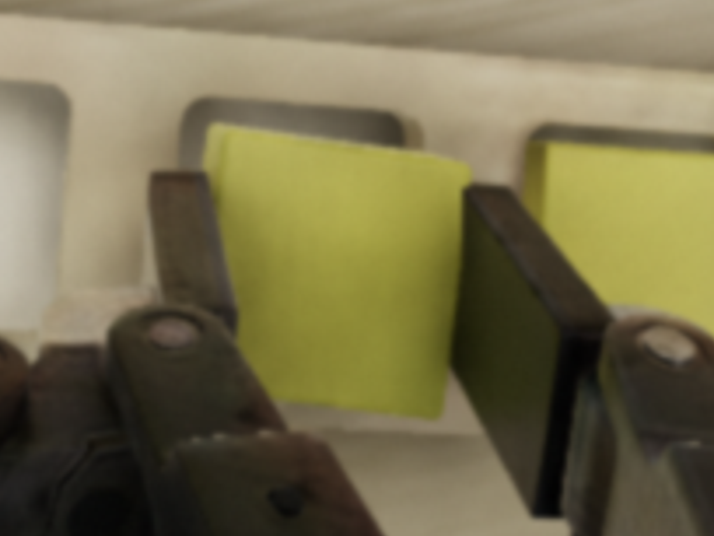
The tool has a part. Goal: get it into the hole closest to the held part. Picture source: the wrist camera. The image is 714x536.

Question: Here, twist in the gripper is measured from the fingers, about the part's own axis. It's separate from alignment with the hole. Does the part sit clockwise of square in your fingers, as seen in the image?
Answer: Yes
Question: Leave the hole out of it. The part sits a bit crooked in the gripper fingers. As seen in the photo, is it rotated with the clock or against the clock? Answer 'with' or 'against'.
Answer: with
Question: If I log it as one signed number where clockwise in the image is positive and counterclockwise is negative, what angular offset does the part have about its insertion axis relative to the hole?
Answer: 3.5°
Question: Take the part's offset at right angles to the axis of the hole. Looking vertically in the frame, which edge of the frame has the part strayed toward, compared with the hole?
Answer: The bottom edge
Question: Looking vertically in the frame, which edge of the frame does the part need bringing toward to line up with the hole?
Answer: The top edge
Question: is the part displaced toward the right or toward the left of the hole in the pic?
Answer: toward the left
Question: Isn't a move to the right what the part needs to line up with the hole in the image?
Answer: Yes
